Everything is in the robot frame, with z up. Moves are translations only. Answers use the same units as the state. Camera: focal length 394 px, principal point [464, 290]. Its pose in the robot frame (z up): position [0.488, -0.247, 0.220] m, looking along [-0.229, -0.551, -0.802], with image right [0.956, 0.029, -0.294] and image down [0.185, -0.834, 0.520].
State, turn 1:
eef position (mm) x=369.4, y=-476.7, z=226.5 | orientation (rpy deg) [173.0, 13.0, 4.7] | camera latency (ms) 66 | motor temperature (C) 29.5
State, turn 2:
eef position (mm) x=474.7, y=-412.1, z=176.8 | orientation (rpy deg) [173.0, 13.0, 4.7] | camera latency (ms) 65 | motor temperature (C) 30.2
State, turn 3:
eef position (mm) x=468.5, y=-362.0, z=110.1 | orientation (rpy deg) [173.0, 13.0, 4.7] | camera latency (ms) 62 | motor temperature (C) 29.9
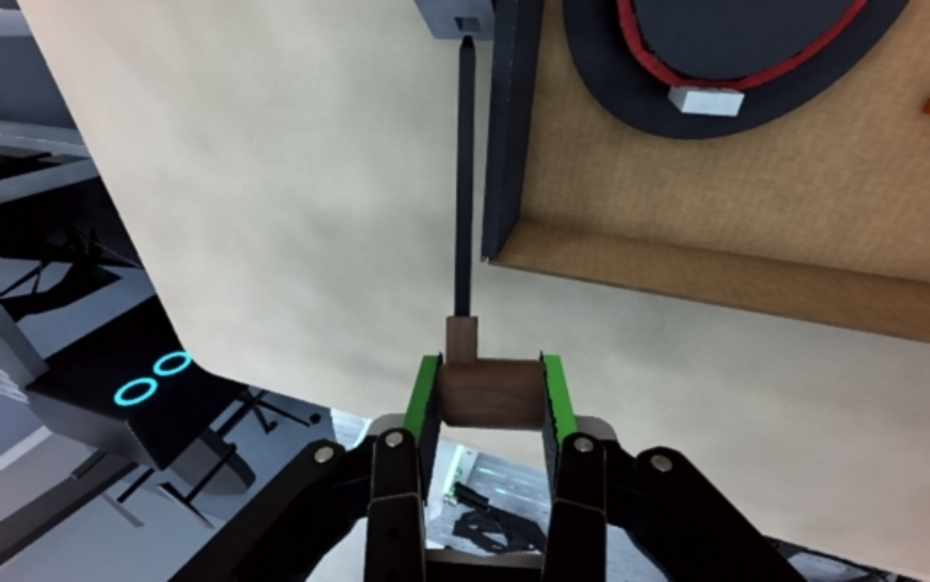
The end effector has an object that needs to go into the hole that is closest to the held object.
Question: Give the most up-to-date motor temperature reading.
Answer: 29.9 C
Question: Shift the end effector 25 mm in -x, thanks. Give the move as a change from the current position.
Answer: x=-25.0, y=0.0, z=0.0
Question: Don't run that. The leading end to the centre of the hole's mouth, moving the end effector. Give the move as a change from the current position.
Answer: x=-1.5, y=4.0, z=-5.0
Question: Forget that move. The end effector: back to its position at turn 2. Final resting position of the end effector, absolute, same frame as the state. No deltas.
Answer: x=474.7, y=-412.1, z=176.8
